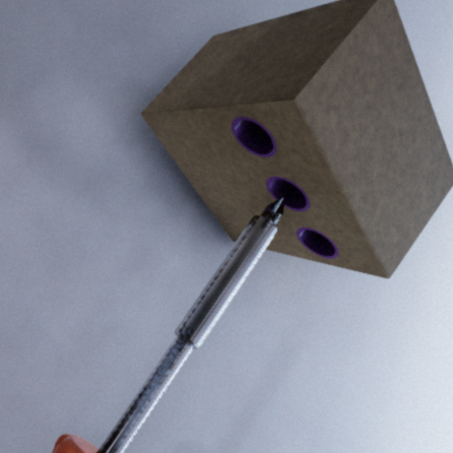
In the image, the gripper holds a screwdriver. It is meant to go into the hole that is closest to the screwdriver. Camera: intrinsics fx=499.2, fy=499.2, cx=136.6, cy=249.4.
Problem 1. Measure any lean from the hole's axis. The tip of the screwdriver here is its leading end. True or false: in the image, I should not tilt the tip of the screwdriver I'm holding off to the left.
True
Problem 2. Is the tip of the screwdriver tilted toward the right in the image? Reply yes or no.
no
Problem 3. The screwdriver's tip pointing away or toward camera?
toward
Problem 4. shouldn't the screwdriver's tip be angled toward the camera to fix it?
no
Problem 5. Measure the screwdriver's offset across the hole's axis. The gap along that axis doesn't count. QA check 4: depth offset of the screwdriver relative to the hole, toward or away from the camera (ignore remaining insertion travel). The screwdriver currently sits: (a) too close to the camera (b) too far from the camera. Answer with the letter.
a
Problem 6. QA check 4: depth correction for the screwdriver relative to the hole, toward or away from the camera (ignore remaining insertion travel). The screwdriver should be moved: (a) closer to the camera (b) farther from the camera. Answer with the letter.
b
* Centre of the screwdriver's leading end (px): (282, 198)
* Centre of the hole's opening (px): (287, 194)
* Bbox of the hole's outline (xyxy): [269, 179, 306, 208]
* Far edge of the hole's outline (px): (281, 202)
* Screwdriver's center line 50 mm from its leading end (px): (201, 318)
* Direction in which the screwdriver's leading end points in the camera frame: [0.58, -0.79, 0.21]
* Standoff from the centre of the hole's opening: 5 mm
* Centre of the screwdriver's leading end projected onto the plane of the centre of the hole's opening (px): (291, 187)
